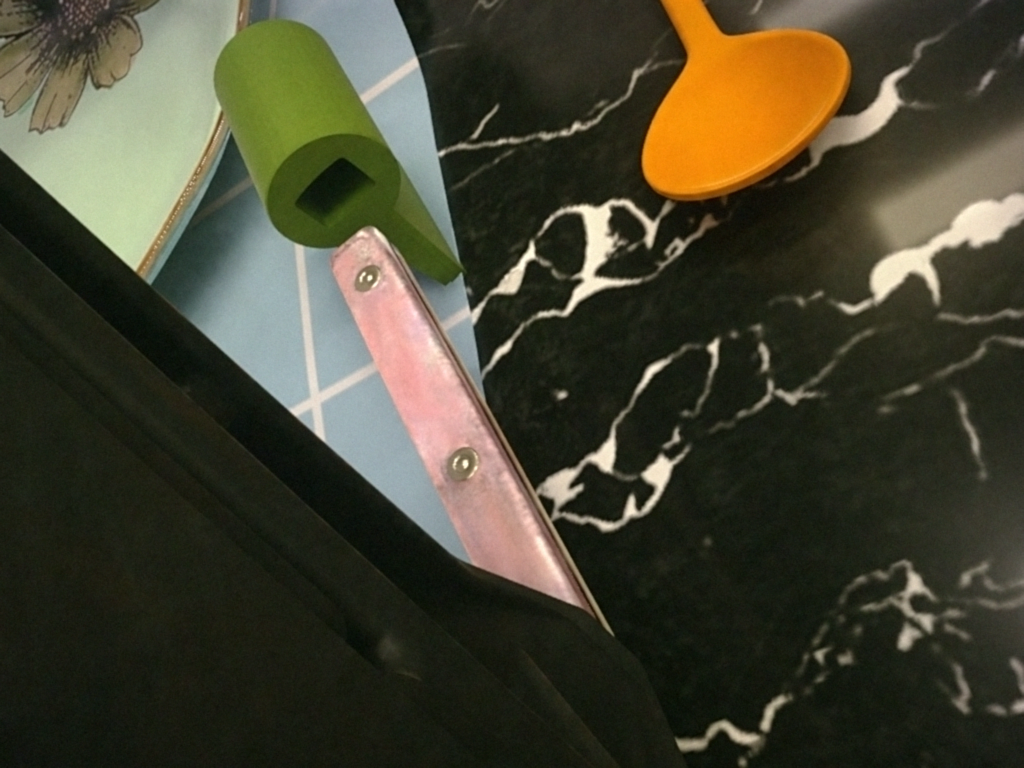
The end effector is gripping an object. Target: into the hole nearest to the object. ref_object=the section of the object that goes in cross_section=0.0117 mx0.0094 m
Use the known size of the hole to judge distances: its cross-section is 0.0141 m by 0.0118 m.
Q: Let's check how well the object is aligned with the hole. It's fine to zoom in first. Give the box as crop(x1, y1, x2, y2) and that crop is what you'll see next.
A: crop(250, 110, 560, 420)
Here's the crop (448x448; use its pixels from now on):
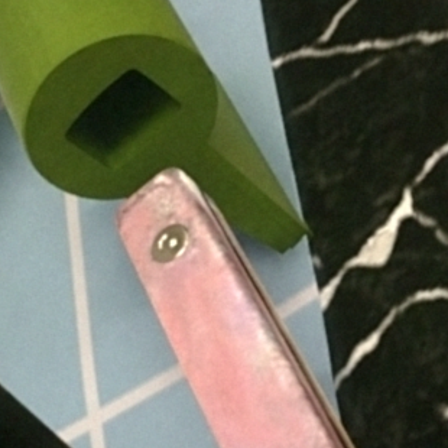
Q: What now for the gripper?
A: Turn the object 6° counterclockwise, as seen from its tail end. Then slide it straight in.
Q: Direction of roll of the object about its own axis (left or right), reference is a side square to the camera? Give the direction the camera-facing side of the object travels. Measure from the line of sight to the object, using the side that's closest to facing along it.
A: left
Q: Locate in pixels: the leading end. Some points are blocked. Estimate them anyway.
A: (159, 201)
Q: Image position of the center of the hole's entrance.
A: (123, 120)
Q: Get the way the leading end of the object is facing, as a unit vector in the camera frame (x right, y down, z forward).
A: [-0.40, -0.68, 0.61]
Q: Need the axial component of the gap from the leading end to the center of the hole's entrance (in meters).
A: 0.0182 m
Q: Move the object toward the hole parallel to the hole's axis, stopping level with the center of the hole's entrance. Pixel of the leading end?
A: (118, 121)
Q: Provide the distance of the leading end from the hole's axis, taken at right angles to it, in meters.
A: 0.0007 m
